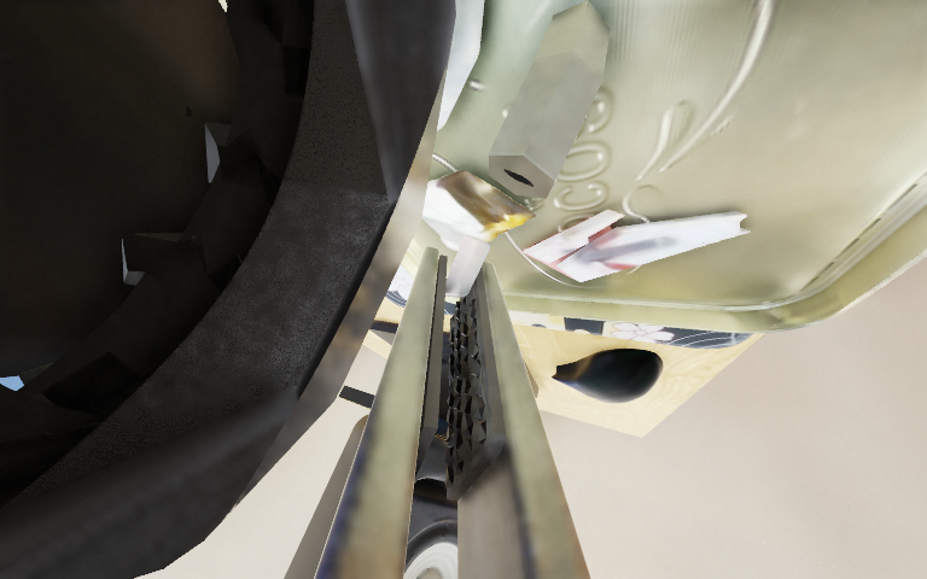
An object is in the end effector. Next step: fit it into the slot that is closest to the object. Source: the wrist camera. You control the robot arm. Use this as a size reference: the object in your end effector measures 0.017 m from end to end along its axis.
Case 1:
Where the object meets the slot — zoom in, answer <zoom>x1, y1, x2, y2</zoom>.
<zoom>390, 140, 600, 350</zoom>
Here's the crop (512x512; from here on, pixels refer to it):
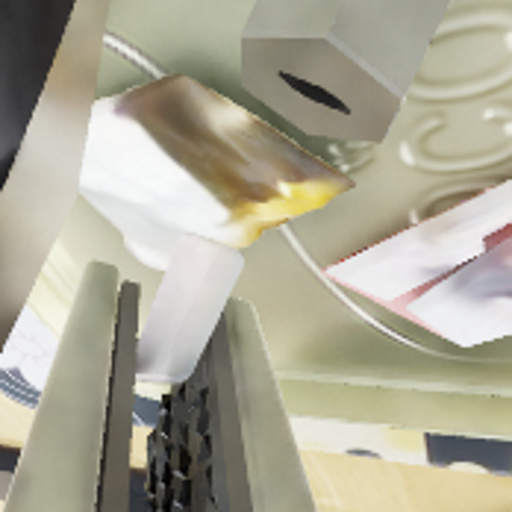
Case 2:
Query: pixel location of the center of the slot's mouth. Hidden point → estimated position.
[314, 93]
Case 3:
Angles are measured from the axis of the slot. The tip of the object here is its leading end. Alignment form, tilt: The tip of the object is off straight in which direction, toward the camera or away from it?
The tip is off straight by 14° toward the camera.
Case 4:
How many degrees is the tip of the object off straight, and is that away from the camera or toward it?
14°, toward the camera
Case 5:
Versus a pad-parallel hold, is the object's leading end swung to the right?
yes
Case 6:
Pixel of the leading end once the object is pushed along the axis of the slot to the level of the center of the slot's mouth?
[285, 96]
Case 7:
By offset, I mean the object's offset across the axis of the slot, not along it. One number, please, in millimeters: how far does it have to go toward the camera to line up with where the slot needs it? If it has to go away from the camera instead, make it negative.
+3.2 mm
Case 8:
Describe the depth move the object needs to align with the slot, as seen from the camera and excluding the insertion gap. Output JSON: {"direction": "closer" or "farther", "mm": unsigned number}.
{"direction": "closer", "mm": 3.2}
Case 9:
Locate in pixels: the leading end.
[216, 240]
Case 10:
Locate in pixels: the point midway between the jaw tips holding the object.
[144, 368]
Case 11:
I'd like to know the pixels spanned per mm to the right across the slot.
10.2
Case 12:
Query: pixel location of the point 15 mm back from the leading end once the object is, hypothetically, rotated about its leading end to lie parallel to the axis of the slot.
[152, 373]
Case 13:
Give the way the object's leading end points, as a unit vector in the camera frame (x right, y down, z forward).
[0.41, -0.89, -0.20]
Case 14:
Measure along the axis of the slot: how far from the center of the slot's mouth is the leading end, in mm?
16.5 mm
